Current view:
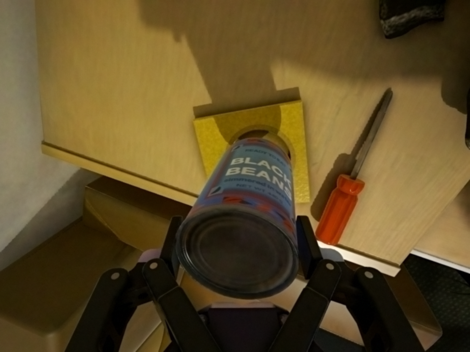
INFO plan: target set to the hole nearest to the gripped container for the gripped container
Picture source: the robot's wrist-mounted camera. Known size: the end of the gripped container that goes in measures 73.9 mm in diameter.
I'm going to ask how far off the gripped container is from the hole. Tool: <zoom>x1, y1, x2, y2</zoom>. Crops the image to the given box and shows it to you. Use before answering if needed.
<zoom>160, 80, 370, 290</zoom>
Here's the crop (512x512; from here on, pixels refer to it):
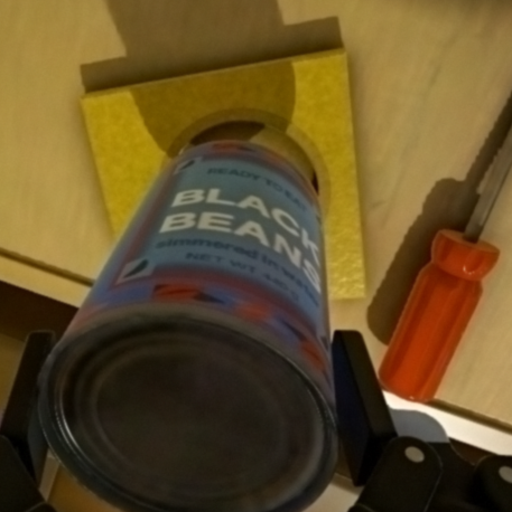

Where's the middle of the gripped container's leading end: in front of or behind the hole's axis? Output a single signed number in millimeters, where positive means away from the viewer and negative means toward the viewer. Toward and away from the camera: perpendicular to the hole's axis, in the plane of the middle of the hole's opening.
-4.3

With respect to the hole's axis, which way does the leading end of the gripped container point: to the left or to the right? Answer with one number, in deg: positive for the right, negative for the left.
-2.0

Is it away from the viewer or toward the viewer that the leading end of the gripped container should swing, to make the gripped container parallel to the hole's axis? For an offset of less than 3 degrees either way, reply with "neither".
Away

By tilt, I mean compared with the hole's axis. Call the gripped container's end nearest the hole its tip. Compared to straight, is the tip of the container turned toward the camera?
Yes

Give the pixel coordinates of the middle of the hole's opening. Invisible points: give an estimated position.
(241, 194)

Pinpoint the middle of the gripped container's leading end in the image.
(231, 224)

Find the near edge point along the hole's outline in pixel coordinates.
(264, 123)

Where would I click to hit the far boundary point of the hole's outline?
(221, 258)

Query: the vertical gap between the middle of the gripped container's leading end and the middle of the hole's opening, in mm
50.3 mm

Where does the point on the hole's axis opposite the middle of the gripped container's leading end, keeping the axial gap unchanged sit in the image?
(229, 233)

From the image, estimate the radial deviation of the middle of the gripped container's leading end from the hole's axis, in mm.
4.3 mm
